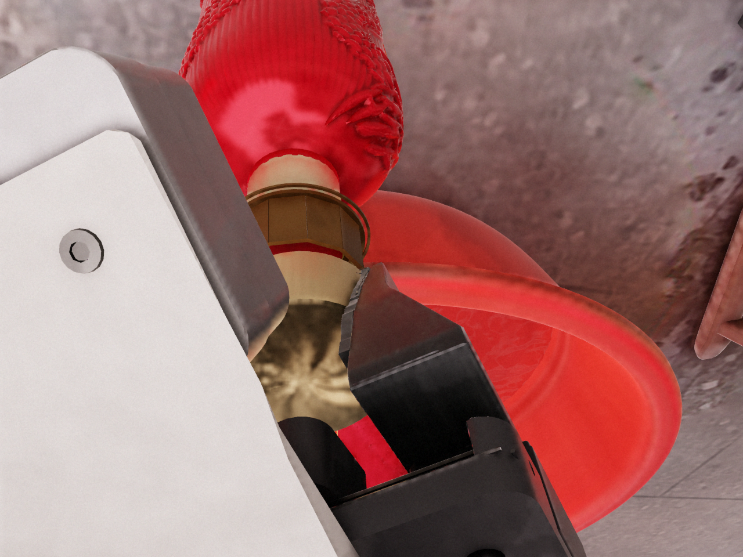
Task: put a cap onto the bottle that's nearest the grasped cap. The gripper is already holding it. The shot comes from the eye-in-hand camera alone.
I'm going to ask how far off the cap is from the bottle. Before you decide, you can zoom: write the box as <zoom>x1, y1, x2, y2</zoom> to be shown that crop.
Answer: <zoom>190, 160, 460, 430</zoom>
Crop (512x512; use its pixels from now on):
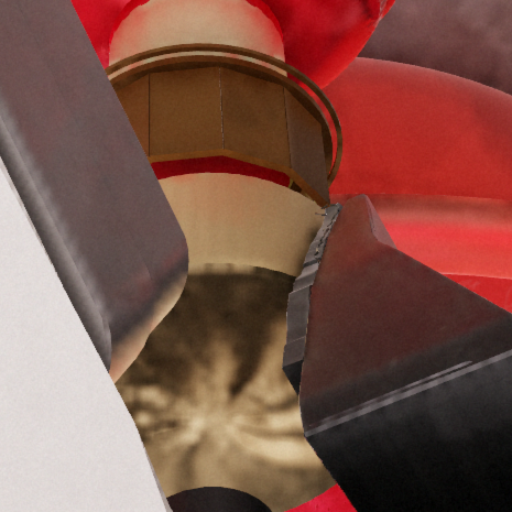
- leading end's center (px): (211, 303)
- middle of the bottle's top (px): (204, 241)
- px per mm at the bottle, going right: 6.4
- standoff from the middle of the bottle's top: 14.3 mm
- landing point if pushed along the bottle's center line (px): (208, 231)
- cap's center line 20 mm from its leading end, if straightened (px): (214, 417)
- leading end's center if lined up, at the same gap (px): (206, 313)

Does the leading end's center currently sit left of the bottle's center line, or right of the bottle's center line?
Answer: right

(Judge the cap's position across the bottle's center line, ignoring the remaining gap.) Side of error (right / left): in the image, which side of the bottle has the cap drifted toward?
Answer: Right

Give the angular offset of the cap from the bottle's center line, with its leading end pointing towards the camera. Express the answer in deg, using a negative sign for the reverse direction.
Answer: -14

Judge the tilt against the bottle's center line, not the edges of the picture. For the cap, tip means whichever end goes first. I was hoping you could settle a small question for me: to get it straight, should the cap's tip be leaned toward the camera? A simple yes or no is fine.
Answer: Yes

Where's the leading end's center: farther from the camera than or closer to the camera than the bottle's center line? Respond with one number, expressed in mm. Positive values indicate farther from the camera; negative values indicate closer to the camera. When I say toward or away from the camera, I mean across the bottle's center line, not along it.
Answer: -2.4

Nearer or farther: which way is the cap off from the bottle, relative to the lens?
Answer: Nearer
